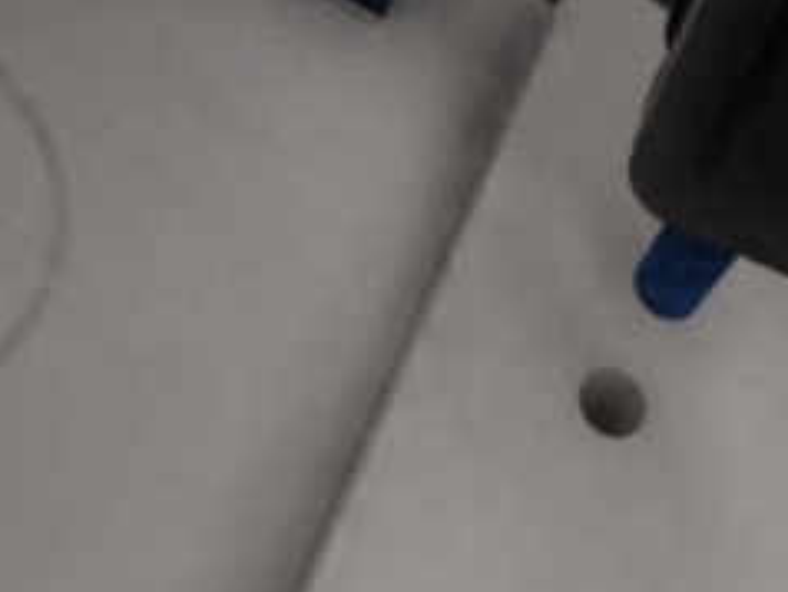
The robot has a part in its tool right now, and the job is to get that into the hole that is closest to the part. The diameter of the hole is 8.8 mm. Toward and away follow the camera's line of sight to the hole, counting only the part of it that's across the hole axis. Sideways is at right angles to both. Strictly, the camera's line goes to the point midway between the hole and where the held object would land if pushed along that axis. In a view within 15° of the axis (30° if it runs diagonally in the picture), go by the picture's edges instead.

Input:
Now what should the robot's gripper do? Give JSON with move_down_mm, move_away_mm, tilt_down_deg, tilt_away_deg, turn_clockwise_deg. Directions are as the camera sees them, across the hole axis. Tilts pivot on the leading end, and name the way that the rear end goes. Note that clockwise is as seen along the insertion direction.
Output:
{"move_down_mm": 6.2, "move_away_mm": -7.6, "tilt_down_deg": 8, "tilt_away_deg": 5, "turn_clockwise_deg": 0}
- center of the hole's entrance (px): (613, 401)
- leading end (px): (664, 291)
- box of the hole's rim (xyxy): [579, 367, 645, 436]
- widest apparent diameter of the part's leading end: 72 px
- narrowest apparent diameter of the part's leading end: 54 px
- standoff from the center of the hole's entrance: 11.2 mm
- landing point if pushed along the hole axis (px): (619, 332)
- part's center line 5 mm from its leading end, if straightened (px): (688, 270)
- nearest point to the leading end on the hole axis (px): (661, 366)
